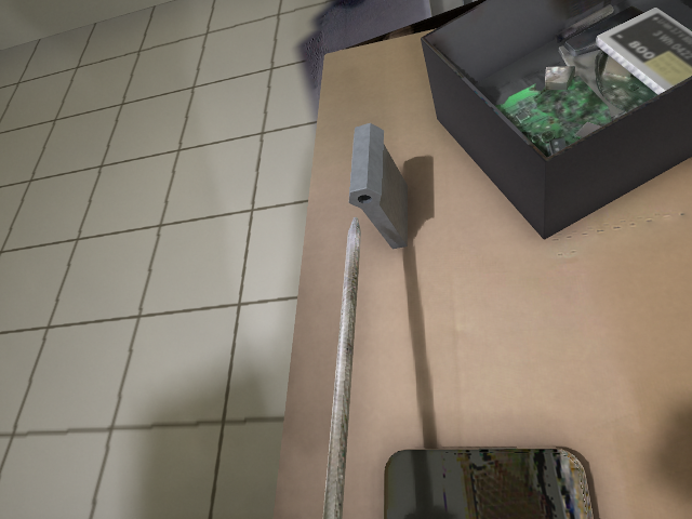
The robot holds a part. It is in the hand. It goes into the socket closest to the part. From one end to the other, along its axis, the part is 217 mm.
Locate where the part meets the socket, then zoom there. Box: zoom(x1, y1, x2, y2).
zoom(310, 170, 420, 280)
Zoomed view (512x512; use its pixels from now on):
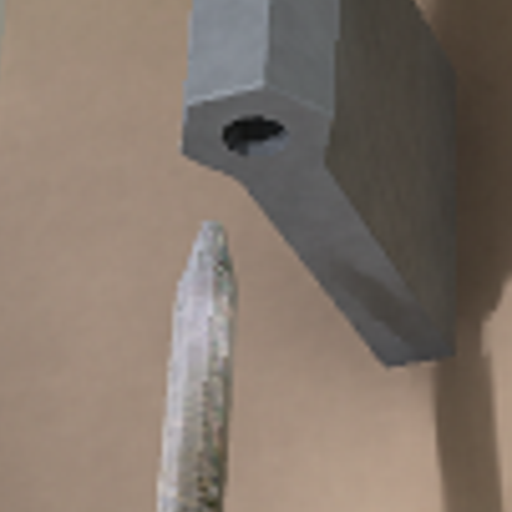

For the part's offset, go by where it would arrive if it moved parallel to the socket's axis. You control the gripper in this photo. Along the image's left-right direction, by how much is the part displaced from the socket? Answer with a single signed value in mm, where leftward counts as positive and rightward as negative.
+3.4 mm

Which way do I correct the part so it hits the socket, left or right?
right

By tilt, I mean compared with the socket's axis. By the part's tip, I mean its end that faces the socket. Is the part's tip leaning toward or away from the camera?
It's leaning away from the camera.

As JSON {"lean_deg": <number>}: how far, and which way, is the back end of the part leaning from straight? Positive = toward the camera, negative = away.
{"lean_deg": 9}

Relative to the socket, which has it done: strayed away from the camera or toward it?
away

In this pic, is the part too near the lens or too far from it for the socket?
Too far
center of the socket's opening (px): (255, 137)
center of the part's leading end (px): (212, 226)
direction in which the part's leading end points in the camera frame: [0.06, -0.77, 0.64]
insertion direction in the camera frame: [0.06, -0.86, 0.51]
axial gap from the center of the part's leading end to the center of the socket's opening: 7.3 mm
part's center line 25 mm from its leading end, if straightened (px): (196, 463)
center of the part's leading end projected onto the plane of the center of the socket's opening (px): (216, 161)
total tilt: 9 degrees
